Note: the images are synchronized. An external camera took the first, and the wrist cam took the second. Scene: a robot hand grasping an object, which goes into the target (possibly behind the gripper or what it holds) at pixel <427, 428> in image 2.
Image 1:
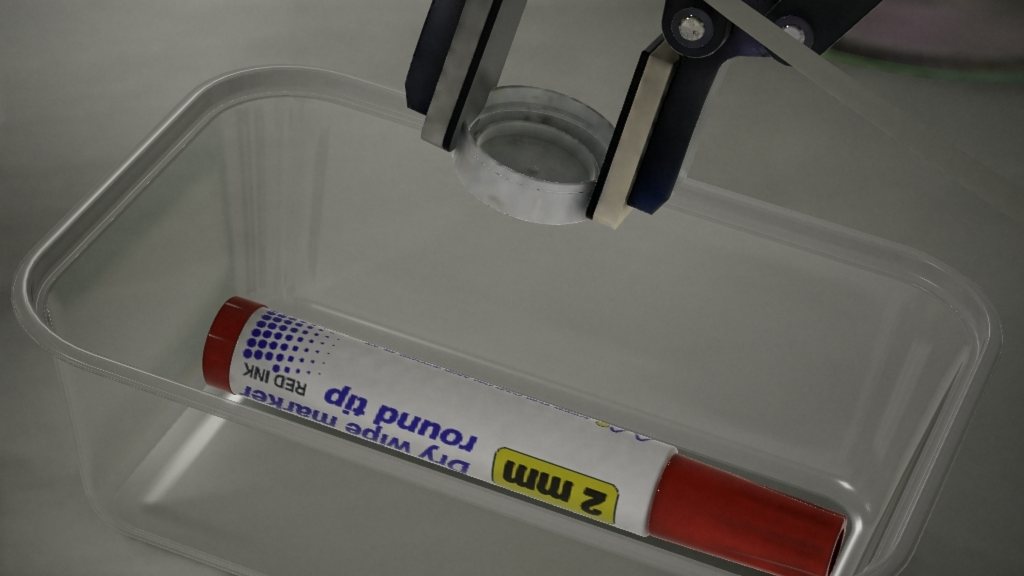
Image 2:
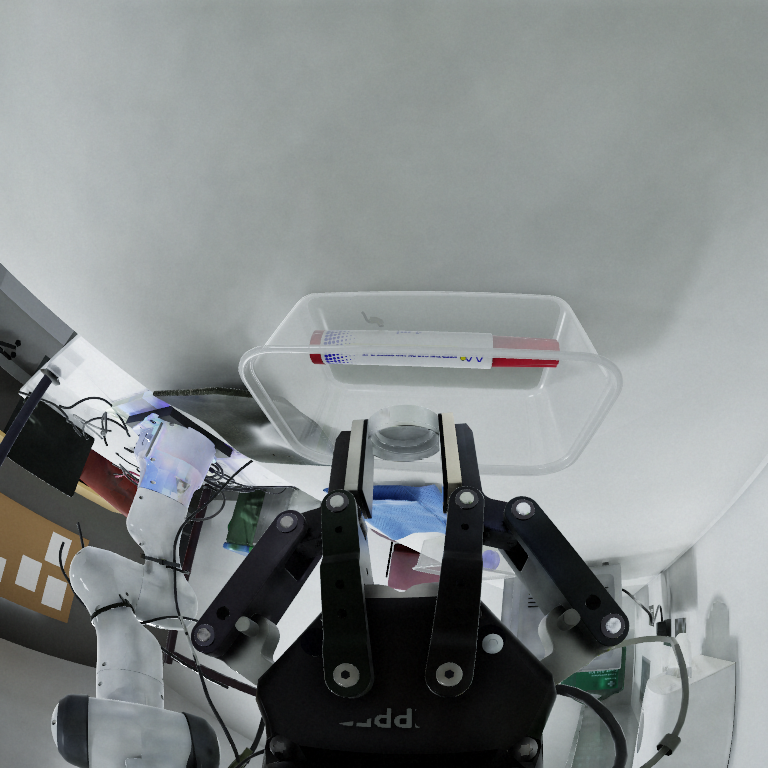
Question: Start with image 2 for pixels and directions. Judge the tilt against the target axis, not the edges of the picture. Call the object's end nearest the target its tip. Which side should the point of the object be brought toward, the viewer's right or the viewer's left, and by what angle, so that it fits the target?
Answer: The viewer's right, 7°
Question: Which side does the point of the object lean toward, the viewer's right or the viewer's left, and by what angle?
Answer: The viewer's left, 7°
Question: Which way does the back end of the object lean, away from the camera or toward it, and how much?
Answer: Toward the camera, 2 degrees.
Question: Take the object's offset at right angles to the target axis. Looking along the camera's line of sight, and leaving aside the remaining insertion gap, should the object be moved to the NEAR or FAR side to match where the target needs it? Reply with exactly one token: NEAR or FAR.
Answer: FAR
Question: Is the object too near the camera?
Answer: Yes
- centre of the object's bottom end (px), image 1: [531, 174]
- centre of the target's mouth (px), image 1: [519, 299]
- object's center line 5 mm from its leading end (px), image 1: [537, 154]
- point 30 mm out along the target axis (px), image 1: [538, 167]
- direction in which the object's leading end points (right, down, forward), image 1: [-0.24, 0.77, 0.59]
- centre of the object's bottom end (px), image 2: [404, 424]
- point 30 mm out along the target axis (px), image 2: [421, 485]
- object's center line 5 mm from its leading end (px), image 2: [404, 435]
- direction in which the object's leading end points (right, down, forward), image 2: [0.01, -0.79, 0.61]
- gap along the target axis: 12 mm
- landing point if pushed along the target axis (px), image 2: [406, 401]
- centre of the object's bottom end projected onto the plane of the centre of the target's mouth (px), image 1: [524, 225]
